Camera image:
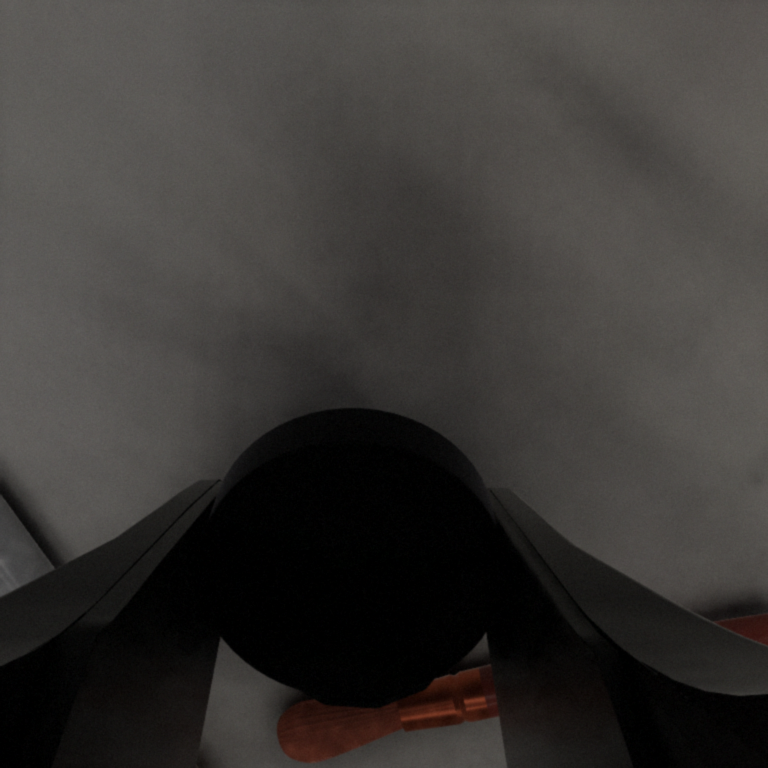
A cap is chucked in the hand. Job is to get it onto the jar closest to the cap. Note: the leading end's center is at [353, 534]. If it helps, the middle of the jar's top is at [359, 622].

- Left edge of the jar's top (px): [254, 619]
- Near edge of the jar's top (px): [362, 527]
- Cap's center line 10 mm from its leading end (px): [352, 570]
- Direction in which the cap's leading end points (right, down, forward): [-0.01, -0.39, 0.92]
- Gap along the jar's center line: 17 mm
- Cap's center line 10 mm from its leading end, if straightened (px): [352, 564]
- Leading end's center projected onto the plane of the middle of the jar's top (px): [355, 493]

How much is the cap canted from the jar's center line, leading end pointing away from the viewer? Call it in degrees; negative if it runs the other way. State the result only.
-5.6

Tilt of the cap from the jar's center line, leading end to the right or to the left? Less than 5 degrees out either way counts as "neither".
neither

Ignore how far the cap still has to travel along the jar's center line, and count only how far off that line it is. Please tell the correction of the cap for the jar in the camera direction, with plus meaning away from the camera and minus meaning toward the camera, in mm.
+28 mm

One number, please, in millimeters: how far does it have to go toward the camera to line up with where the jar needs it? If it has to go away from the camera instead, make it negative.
-28 mm
